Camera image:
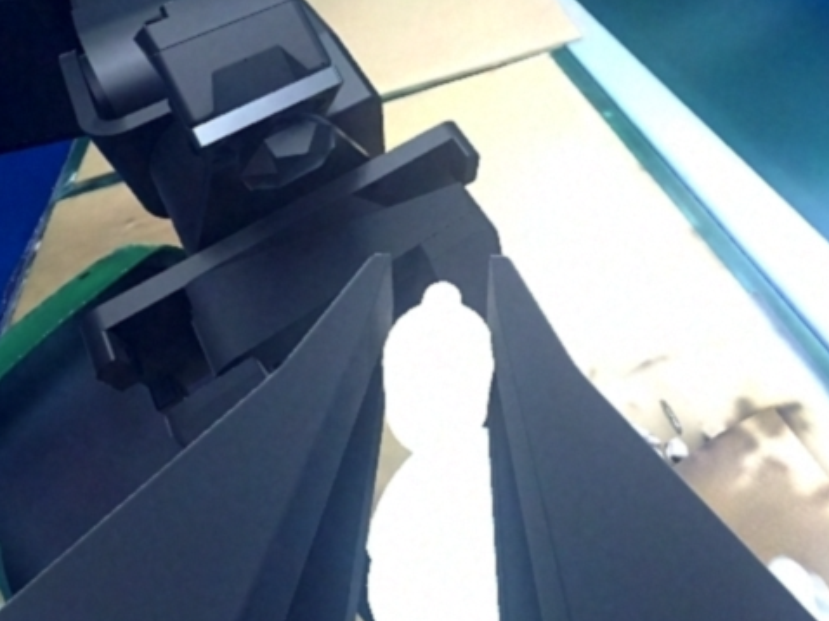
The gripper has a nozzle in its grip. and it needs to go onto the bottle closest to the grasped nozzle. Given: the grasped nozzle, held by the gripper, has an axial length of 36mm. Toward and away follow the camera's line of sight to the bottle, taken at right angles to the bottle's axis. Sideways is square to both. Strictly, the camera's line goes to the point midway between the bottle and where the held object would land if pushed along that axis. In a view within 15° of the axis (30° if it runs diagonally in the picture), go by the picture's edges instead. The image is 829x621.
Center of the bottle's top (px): (448, 482)
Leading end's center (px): (437, 398)
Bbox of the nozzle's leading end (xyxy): [384, 346, 488, 456]
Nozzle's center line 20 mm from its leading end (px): (436, 346)
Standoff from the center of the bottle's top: 28.7 mm
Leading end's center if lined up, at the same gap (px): (417, 401)
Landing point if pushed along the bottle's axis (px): (465, 479)
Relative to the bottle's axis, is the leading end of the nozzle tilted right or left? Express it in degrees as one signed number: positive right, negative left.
-6.0
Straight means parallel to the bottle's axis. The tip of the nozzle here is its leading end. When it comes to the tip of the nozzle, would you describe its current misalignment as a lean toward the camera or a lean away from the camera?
Away
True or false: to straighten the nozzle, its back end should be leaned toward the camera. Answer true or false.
false
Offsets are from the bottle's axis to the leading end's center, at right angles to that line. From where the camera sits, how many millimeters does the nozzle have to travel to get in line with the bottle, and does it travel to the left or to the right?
3.1 mm, to the left
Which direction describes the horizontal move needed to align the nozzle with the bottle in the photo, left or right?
Left
